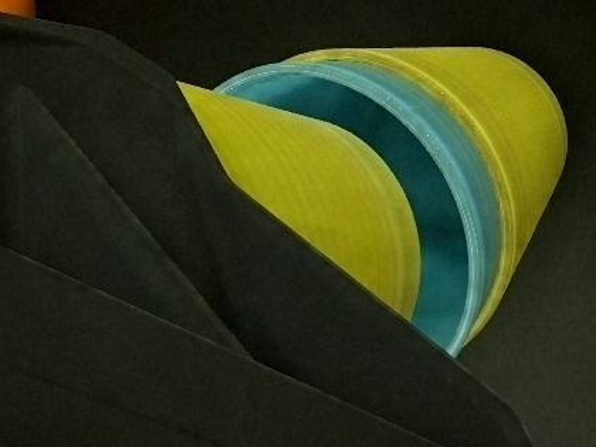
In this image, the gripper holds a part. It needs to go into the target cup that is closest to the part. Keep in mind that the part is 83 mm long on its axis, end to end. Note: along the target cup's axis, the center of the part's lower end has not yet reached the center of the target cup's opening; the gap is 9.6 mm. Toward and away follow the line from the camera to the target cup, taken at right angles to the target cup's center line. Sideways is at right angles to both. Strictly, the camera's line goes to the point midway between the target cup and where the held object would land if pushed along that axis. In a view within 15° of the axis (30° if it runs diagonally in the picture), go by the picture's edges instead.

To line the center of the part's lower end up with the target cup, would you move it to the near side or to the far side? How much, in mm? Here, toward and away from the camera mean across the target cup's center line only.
far side, 5.3 mm
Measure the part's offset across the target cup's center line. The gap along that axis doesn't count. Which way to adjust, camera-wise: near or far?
Far.
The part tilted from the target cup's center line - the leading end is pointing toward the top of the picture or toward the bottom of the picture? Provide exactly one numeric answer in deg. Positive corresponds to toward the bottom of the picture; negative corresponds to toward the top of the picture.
12.1
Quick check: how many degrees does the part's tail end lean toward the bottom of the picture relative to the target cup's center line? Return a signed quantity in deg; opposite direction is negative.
-12.1
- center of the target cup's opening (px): (303, 243)
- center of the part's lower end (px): (301, 253)
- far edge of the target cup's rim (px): (201, 308)
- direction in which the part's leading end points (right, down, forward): [0.64, -0.07, 0.76]
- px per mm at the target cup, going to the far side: 3.7
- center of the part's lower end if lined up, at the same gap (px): (280, 258)
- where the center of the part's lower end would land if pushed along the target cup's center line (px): (324, 238)
